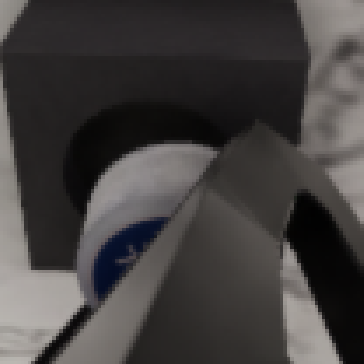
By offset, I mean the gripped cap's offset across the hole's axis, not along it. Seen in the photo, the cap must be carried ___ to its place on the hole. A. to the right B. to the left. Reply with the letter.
B
